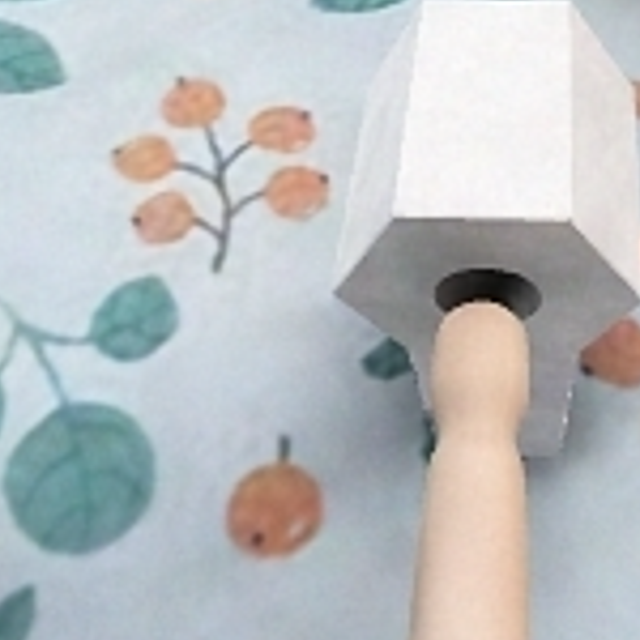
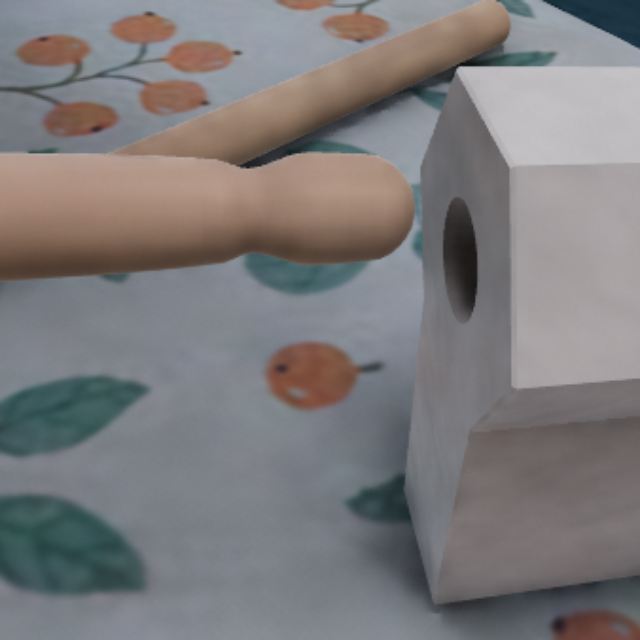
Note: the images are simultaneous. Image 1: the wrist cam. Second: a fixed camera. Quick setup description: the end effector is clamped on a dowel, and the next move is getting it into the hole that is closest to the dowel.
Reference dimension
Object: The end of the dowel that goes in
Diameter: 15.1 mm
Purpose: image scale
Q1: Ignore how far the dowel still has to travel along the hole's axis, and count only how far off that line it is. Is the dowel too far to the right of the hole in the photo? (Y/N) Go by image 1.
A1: N
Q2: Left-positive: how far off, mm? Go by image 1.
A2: 0.7 mm
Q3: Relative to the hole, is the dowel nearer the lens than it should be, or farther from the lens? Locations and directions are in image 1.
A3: Nearer
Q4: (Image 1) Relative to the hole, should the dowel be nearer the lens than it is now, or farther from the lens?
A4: Farther
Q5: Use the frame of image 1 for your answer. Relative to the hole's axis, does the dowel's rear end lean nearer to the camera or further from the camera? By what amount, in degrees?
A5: 1 degree nearer
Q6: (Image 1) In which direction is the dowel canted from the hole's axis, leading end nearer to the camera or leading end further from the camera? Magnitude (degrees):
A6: 1 degree further
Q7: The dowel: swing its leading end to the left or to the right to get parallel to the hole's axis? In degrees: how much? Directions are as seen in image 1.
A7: 1 degree right
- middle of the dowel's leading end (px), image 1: (482, 307)
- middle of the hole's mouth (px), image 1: (487, 298)
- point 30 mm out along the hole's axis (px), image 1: (477, 466)
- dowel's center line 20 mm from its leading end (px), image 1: (477, 423)
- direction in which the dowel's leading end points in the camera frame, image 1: [0.03, -0.74, 0.67]
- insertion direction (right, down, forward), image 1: [0.05, -0.76, 0.65]
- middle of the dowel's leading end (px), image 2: (414, 206)
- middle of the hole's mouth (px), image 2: (459, 260)
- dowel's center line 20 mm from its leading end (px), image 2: (270, 210)
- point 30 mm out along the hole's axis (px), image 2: (254, 271)
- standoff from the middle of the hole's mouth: 7.7 mm
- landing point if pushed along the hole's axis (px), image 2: (467, 205)
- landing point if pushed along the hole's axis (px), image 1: (485, 267)
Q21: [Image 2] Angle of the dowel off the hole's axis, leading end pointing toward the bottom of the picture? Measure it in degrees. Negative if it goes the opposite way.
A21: 0
